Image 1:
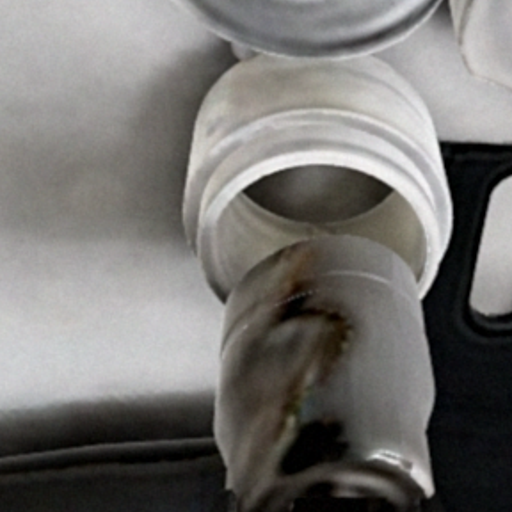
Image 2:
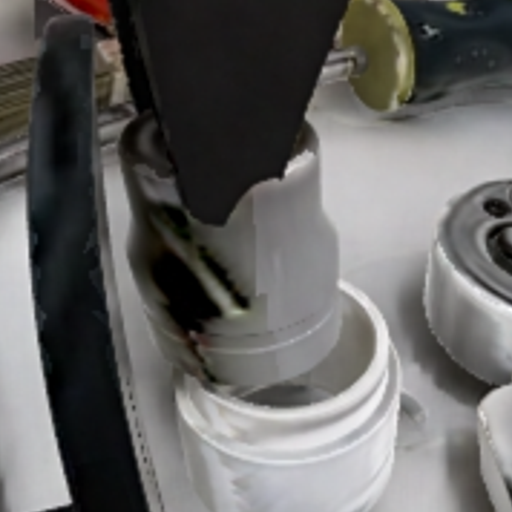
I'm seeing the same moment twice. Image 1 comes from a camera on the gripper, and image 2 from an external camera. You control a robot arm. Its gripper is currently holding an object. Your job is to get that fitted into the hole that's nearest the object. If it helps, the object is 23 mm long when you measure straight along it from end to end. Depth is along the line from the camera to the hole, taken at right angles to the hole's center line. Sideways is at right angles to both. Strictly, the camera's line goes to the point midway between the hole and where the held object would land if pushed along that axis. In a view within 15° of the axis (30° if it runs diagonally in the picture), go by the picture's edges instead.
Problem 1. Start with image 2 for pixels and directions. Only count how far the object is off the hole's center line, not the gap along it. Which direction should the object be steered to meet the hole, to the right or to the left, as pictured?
It should be steered to the right.
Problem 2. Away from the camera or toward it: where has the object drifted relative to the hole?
Toward it
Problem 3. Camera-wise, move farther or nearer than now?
Farther
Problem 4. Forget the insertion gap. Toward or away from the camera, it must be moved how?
Away from the camera
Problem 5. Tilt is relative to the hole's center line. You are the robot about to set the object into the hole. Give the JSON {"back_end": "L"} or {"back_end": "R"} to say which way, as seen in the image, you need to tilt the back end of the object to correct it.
{"back_end": "R"}
